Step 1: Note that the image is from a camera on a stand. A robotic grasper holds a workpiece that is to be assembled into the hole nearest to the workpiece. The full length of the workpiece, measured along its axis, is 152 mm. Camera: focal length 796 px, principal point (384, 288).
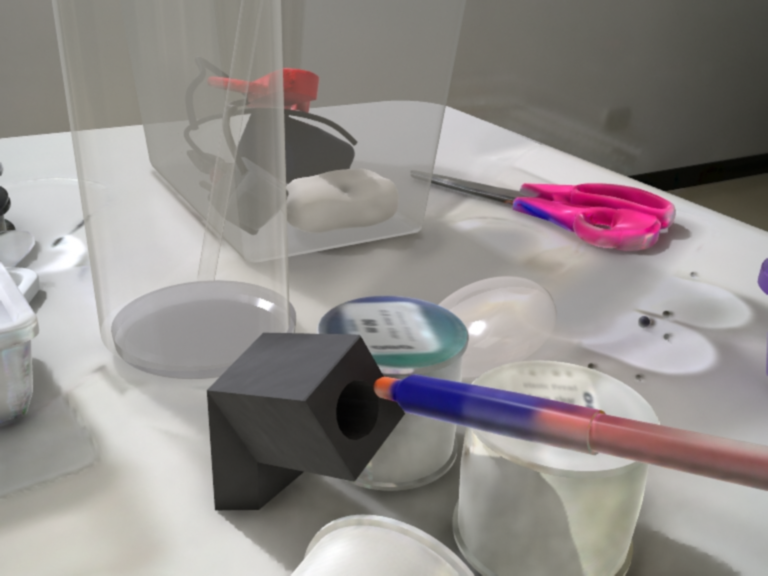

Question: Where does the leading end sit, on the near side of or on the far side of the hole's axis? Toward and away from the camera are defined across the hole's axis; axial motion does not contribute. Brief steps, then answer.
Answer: Leading end at (378, 386), hole at (358, 409)
Gap along the axis ≈ 3.0 mm
Pushed straight in, it lands at (370, 385)
Its miss has a component of 10.1 px to the far side
Scale that way ≈ 2.63 px/mm
Offset = 10.1 / 2.63 = 3.8 mm
Answer: Far side
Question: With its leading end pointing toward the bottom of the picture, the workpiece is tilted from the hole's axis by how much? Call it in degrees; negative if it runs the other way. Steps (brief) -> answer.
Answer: Leading end at (378, 386)
50 mm back along its center line: (542, 421)
If it were straight, that would be at (542, 399)
The difference has a component of 21.4 px toward the bottom of the picture
At about 4.55 px/mm, that's 21.4 / 4.55 = 4.7 mm
Its tail end leans asin(4.7 / 50) = 5° that way, so its leading end points toward the top of the picture
Answer: -5
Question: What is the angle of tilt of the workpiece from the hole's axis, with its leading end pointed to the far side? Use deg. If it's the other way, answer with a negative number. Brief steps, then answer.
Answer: Leading end at (378, 386)
50 mm back along its center line: (542, 421)
If it were straight, that would be at (542, 399)
The difference has a component of 2.5 px to the far side
At about 2.42 px/mm, that's 2.5 / 2.42 = 1.0 mm
Its tail end leans asin(1.0 / 50) = 1° that way, so its leading end points to the near side
Answer: -1
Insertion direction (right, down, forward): [-0.73, 0.02, 0.68]
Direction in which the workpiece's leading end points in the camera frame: [-0.73, -0.07, 0.68]
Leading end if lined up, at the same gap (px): (366, 410)
